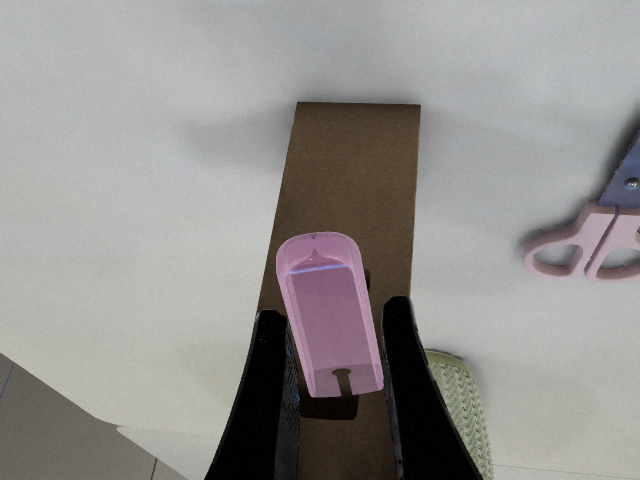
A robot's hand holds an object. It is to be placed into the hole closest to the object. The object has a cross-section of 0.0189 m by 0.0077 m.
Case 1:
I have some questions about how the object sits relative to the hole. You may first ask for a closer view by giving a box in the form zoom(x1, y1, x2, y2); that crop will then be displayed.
zoom(220, 260, 440, 480)
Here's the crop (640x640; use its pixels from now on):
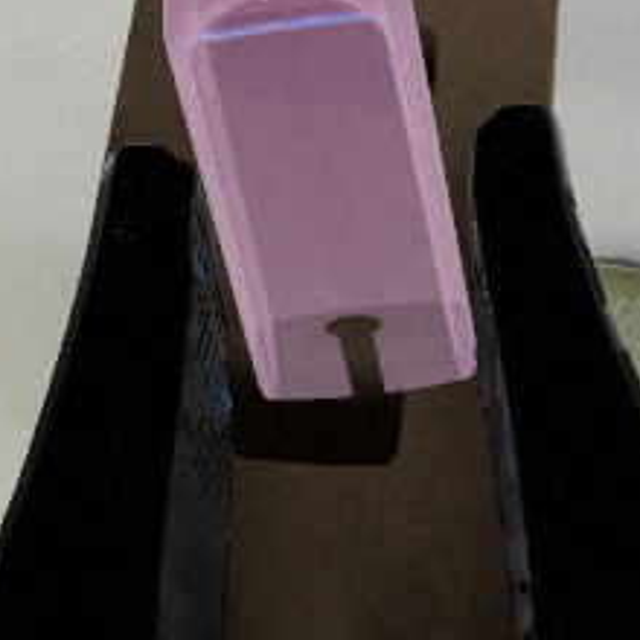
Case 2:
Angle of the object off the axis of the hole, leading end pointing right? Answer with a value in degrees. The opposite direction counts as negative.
1
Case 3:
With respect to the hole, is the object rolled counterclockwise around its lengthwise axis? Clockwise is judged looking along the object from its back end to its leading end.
Yes
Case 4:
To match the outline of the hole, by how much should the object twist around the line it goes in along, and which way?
Clockwise, 12°.
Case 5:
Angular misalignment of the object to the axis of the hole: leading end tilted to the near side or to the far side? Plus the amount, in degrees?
Far side, 1°
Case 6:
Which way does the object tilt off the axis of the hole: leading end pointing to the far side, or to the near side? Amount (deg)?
Far side, 1°
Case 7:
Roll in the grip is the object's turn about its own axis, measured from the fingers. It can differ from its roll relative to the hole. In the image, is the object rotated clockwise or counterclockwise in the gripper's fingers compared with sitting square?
counterclockwise
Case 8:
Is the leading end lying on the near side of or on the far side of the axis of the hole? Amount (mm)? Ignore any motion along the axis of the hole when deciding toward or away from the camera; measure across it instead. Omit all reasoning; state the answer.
Far side, 2 mm
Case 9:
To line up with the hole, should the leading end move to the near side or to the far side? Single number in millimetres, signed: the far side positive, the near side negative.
-2
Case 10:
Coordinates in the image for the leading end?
(365, 350)
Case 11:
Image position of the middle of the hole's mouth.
(281, 405)
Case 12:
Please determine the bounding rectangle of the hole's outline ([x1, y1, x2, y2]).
[159, 346, 403, 466]
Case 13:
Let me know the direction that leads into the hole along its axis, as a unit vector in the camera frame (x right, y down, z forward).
[0.10, 0.52, 0.85]
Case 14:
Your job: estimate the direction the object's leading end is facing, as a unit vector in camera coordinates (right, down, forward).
[0.10, 0.50, 0.86]
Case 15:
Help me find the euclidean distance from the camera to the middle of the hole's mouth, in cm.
16.5 cm
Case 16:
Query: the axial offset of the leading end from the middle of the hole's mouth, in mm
3 mm
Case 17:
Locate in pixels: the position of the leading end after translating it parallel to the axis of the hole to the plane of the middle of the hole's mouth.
(367, 361)
